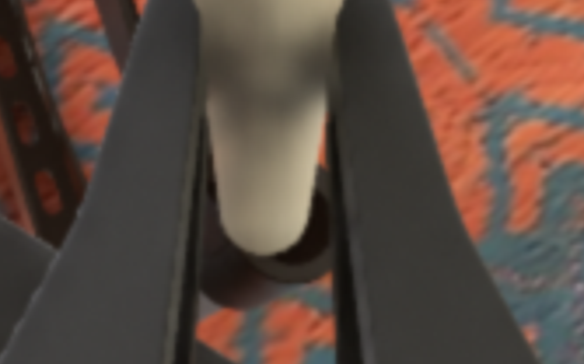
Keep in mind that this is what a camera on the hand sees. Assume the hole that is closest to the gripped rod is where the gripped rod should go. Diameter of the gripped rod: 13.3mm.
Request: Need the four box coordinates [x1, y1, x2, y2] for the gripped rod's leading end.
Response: [220, 168, 308, 254]

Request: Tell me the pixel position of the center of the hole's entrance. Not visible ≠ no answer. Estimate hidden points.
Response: (291, 221)

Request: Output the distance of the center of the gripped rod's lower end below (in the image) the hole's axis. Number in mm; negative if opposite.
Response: -0.6

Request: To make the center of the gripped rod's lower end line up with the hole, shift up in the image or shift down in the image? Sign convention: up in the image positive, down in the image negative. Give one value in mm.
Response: -0.6

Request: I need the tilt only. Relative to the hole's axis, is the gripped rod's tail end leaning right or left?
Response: left

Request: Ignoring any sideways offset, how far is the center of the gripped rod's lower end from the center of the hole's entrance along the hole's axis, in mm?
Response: 5.0 mm

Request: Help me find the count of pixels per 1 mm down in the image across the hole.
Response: 6.4

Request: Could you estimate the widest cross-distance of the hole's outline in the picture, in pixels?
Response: 88 px

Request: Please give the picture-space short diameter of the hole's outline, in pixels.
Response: 81 px

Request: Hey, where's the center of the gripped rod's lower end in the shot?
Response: (264, 210)

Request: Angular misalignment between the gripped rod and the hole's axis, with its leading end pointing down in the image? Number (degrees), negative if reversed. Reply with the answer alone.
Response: 0

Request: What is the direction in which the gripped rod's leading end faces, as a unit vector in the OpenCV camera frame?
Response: [0.06, 0.32, 0.95]

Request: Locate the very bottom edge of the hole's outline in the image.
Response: (292, 265)

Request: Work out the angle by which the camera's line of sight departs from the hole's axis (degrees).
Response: 18 deg

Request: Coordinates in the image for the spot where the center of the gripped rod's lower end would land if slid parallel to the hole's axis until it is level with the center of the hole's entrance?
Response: (256, 217)
